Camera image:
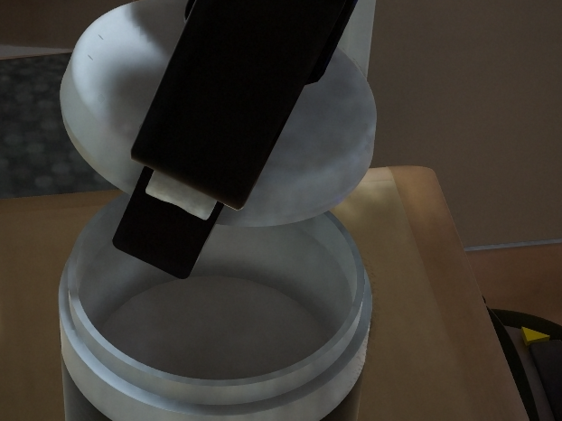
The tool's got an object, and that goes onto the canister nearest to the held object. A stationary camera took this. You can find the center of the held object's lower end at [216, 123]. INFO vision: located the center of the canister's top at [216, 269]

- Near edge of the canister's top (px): [213, 385]
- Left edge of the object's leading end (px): [59, 97]
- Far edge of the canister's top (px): [219, 170]
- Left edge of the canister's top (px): [65, 265]
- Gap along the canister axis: 21.2 mm
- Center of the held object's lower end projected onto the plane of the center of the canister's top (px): [215, 182]

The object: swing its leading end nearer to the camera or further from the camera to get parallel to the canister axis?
Further

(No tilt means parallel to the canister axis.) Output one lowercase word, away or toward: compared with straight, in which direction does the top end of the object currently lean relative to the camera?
away

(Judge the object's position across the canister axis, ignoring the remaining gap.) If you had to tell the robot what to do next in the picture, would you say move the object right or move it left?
I'd say move it right.

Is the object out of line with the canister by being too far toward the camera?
No

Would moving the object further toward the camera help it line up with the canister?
Yes

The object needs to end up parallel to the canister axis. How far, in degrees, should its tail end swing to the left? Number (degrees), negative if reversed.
9.7

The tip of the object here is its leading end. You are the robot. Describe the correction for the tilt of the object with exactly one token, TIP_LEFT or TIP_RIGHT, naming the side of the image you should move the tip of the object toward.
TIP_RIGHT
